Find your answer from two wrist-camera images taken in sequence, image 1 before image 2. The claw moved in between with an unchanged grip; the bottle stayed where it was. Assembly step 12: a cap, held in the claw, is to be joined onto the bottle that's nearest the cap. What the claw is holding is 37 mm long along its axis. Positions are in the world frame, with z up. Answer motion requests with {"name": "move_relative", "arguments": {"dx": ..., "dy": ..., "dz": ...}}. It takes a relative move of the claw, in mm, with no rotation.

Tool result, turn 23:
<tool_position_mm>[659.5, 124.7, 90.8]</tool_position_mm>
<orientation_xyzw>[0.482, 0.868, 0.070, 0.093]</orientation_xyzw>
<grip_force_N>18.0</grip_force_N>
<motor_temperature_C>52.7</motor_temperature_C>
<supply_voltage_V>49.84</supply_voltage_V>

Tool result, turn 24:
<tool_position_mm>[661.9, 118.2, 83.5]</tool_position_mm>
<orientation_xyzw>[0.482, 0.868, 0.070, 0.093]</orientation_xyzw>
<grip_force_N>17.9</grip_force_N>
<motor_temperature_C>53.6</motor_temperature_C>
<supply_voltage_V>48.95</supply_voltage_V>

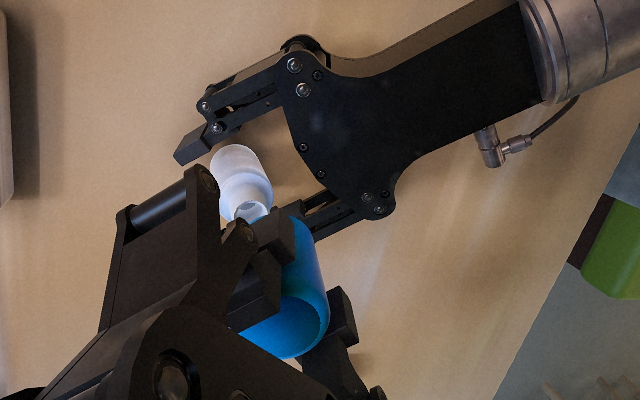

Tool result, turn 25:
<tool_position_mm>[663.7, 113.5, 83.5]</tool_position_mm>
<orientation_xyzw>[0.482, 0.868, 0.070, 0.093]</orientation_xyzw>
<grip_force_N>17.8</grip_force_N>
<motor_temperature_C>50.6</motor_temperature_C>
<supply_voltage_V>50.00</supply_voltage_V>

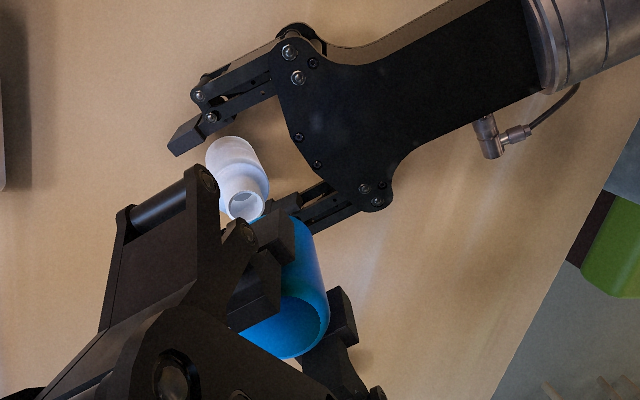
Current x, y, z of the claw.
[663.7, 113.5, 83.5]

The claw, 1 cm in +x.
{"name": "move_relative", "arguments": {"dx": 10.0, "dy": 0.0, "dz": 0.0}}

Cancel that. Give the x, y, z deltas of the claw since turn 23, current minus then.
[4.2, -11.2, -7.3]
